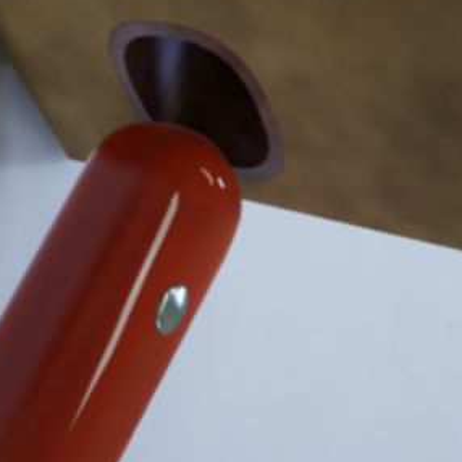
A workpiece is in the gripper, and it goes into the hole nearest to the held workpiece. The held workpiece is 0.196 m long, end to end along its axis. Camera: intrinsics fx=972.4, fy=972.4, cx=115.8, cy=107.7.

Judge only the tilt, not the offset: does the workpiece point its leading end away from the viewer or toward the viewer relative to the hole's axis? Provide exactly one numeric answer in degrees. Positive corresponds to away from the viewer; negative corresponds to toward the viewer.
-10

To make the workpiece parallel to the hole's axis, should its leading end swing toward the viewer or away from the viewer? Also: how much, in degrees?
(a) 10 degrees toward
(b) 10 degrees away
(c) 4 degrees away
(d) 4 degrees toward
b

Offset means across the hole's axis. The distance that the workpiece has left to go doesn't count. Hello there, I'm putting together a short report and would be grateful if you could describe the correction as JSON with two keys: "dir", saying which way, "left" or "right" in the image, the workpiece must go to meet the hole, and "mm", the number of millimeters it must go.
{"dir": "left", "mm": 1.6}

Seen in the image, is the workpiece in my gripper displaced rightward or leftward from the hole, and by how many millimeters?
Rightward, 1.6 mm

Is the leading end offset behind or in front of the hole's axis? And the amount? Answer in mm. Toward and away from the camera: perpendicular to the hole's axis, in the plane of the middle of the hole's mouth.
behind, 2.7 mm

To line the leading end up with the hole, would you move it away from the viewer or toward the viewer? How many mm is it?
toward, 2.7 mm

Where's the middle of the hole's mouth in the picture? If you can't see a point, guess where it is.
(196, 105)

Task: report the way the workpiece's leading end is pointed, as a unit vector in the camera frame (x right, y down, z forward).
[0.48, -0.82, 0.32]

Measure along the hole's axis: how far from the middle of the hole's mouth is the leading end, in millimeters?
1.7 mm

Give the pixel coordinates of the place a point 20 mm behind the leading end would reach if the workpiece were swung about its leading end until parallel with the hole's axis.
(99, 306)

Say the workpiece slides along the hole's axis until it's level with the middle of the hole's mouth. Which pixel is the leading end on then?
(203, 126)
